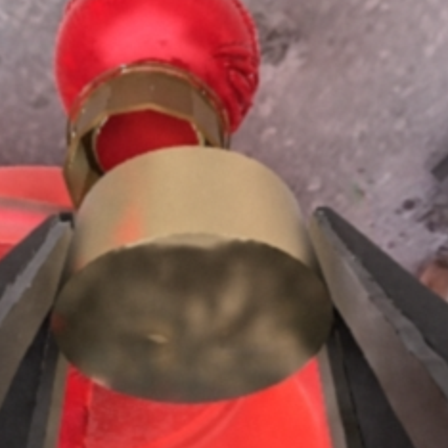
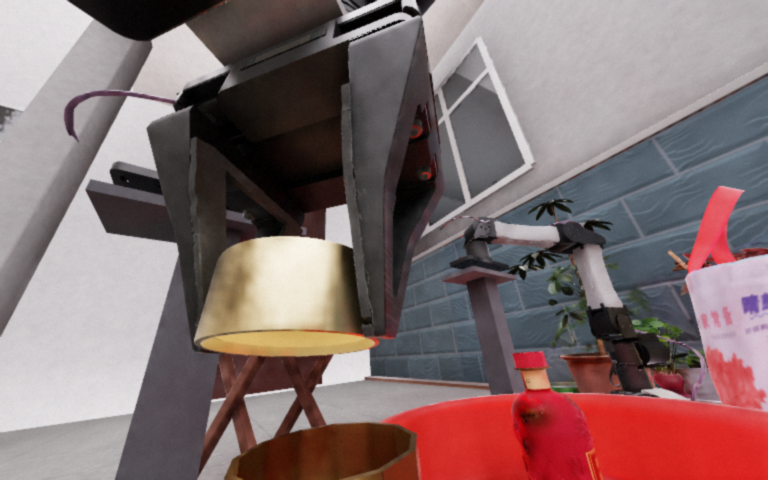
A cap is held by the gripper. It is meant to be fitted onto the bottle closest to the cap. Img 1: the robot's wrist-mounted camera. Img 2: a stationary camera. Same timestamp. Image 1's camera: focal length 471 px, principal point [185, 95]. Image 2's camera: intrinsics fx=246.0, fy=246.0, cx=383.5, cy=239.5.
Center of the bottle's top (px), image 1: [145, 177]
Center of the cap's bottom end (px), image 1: [189, 234]
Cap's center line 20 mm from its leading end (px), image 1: [192, 321]
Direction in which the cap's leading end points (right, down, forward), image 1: [-0.02, -0.51, 0.86]
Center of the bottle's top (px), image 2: [329, 445]
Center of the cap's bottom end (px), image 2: [295, 347]
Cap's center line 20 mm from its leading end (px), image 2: [304, 280]
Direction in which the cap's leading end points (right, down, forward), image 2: [0.05, 0.86, -0.51]
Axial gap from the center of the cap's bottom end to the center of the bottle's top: 22.0 mm
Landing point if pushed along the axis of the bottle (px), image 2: [289, 445]
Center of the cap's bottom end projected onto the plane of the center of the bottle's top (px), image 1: [187, 175]

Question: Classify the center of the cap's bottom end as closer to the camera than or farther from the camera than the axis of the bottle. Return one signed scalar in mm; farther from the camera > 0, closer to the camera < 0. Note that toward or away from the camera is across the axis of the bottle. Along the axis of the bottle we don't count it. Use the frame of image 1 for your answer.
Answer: -1.0

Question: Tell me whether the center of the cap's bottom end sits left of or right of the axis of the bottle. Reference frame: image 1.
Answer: Right

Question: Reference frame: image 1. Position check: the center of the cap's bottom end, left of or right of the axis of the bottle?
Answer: Right

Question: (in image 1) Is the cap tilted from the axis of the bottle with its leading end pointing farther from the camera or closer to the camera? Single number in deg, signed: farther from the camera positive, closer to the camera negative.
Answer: -6

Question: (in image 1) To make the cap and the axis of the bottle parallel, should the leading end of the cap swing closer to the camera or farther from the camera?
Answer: Farther
